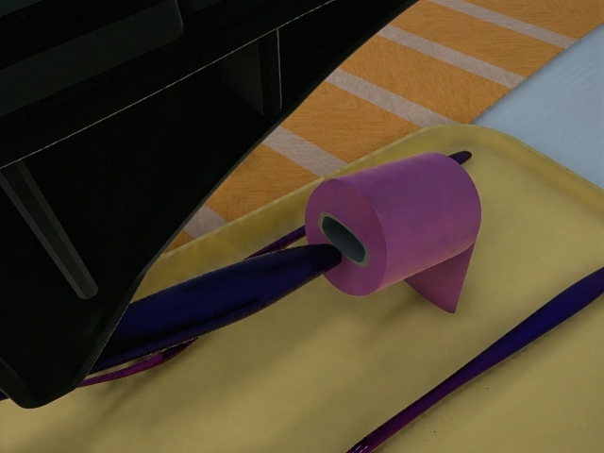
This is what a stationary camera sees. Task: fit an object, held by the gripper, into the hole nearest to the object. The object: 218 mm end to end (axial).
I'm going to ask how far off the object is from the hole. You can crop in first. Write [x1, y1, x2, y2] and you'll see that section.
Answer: [140, 90, 430, 380]
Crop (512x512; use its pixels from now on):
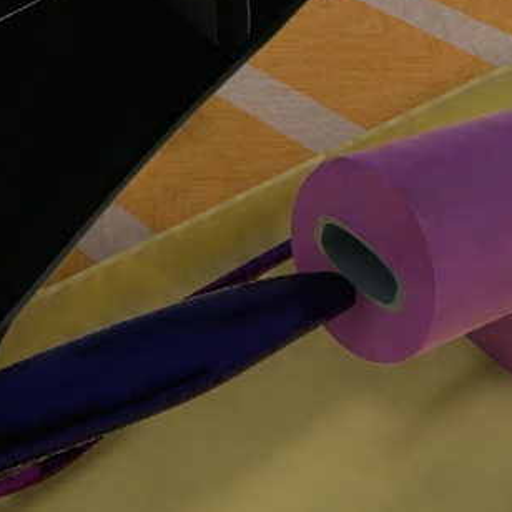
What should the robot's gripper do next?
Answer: Tilt the object's back end 3.0° towards the camera, pivoting on its leading end. Shift the object 3.1 mm up in the image and 3.6 mm towards the camera. Then guide it straight in.
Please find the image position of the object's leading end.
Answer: [350, 285]
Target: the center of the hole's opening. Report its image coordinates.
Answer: [358, 263]
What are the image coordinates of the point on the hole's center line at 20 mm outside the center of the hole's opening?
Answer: [266, 296]
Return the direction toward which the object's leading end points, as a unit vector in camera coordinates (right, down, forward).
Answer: [0.80, -0.27, 0.54]
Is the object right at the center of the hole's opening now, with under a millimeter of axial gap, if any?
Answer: Yes
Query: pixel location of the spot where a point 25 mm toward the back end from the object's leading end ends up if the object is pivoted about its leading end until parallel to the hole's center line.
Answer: [236, 328]
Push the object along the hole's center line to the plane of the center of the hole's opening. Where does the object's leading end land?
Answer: [352, 284]
